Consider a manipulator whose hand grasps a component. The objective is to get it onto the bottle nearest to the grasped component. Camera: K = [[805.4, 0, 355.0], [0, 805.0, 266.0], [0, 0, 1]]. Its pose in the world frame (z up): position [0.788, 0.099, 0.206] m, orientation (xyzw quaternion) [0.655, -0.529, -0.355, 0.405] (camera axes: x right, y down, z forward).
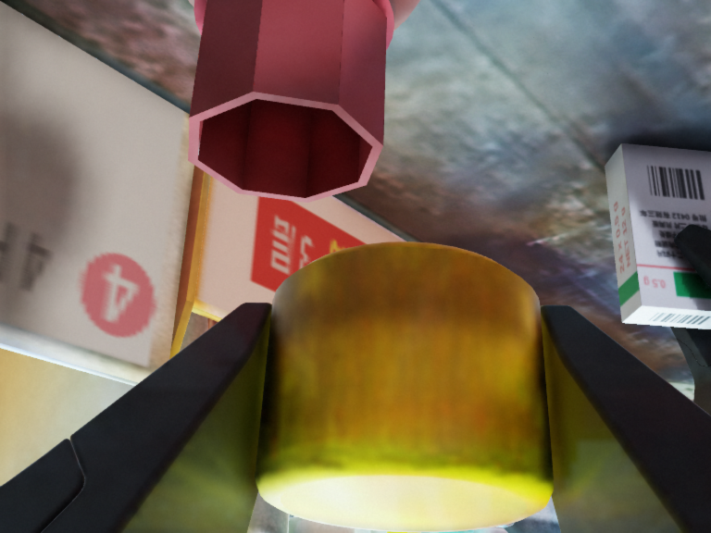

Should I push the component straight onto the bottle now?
No. Tilt the component's rear end 4 degrees farther from the camera, pivoting on its leading end. Move the component 17.6 mm left and 1.4 mm farther from the camera. Then slide it straight on.
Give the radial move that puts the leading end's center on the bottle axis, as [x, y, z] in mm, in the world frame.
[-4.0, 17.2, 0.0]
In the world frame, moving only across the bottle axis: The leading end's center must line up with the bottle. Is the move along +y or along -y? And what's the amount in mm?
17.2 mm +y
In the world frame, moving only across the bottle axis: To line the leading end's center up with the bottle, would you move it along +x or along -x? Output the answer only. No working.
-x
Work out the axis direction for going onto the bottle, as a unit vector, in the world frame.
[0.00, 0.00, -1.00]
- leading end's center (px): [405, 300]
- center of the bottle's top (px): [283, 153]
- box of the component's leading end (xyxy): [278, 234, 534, 349]
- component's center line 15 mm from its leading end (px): [403, 410]
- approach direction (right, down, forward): [0.04, -0.91, 0.42]
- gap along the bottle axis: 22.3 mm
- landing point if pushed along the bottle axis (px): [406, 154]
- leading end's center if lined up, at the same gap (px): [270, 297]
